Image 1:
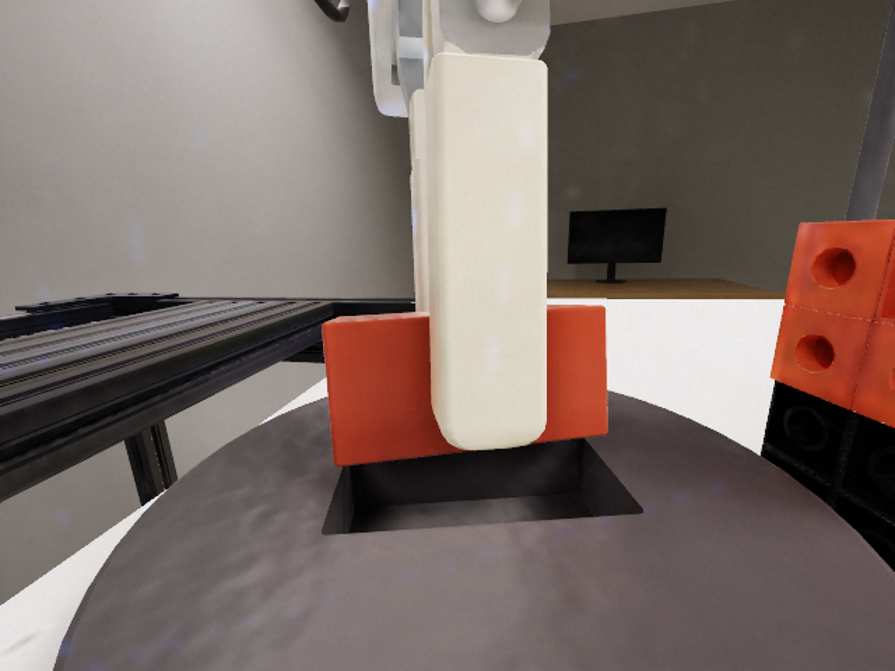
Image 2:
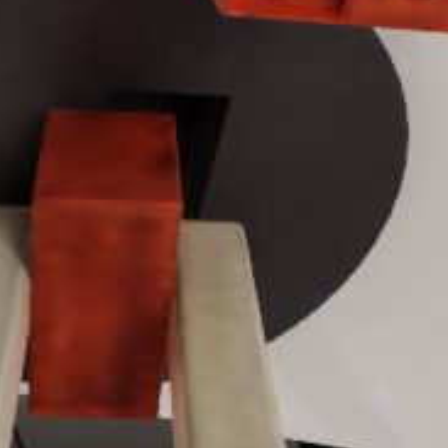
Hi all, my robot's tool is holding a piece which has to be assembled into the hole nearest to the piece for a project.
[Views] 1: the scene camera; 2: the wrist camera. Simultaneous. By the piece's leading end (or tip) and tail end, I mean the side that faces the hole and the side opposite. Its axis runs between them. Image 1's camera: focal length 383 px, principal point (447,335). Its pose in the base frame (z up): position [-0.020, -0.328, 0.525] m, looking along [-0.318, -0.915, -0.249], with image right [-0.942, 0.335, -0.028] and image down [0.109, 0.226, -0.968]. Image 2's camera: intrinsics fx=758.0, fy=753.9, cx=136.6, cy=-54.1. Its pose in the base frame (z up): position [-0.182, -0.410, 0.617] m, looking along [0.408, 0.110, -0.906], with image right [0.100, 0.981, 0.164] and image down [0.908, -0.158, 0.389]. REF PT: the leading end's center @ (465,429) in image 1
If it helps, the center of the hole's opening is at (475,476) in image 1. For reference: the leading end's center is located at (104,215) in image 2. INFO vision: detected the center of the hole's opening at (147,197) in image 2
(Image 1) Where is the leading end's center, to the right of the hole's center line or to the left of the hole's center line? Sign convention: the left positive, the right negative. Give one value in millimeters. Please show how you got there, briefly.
Leading end at (465,429), hole at (475,476)
Gap along the axis ≈ 5.6 mm
Pushed straight in, it lands at (465,449)
Its miss has a component of 9.6 px to the left
Scale that way ≈ 4.23 px/mm
Offset = 9.6 / 4.23 = 2.3 mm
So: 2.3

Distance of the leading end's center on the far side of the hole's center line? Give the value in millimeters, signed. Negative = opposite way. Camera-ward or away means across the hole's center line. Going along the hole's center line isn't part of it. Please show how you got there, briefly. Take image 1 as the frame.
Image 1: leading end at (465,429), hole at (475,476)
Image 2: leading end at (104,215), hole at (147,197)
Let g be the gap along the axis, d the offset away from image 1's camera, and s the offset to the right in image 1
s ≈ -2.3 mm
In image 1 it looks 11.0 mm out along the axis: 0.82 g + 0.57 d + 0.01 s = 11.0
In image 2 it looks -10.9 mm across the axis (right is positive): -0.88 d + 0.47 s = -10.9
Solving: g = 5.7 mm, d = 11.2 mm
So: 11.2

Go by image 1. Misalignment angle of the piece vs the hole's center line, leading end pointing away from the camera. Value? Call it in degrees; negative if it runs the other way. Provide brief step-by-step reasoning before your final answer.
Leading end at (465,429)
10 mm back along its center line: (463,389)
If it were straight, that would be at (464,391)
The difference has a component of 2.4 px further from the camera
At about 1.6 px/mm, that's 2.4 / 1.6 = 1.5 mm
Its tail end leans asin(1.5 / 10) = 9° that way, so its leading end points nearer to the camera
So: -9

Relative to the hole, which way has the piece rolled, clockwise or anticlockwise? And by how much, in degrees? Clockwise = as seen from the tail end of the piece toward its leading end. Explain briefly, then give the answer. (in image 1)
Across its leading end, its midline runs from (340,443) to (578,416)
Matched to the hole, that would run from (342,437) to (584,420)
So it's rolled about 6° anticlockwise
So: anticlockwise, 6 deg

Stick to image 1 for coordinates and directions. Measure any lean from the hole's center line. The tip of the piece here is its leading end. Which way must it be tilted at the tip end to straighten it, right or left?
left

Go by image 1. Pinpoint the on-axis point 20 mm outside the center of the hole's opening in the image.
(474,392)

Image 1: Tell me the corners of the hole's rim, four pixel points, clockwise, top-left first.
(348,449), (583,435), (646,513), (318,535)

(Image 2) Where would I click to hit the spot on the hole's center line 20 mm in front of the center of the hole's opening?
(163,259)

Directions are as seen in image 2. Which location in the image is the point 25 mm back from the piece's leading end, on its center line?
(100,302)

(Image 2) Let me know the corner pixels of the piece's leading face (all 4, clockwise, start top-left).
(47,106), (174,113), (153,311), (41,306)

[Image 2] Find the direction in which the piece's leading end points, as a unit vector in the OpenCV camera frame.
[-0.01, -0.38, 0.92]

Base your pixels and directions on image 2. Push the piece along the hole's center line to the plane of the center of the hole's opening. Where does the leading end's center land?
(101,199)

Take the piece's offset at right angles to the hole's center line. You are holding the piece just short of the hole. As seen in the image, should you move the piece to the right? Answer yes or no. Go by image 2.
Yes

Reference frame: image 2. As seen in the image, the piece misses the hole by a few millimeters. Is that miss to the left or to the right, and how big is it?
To the left, 11.1 mm
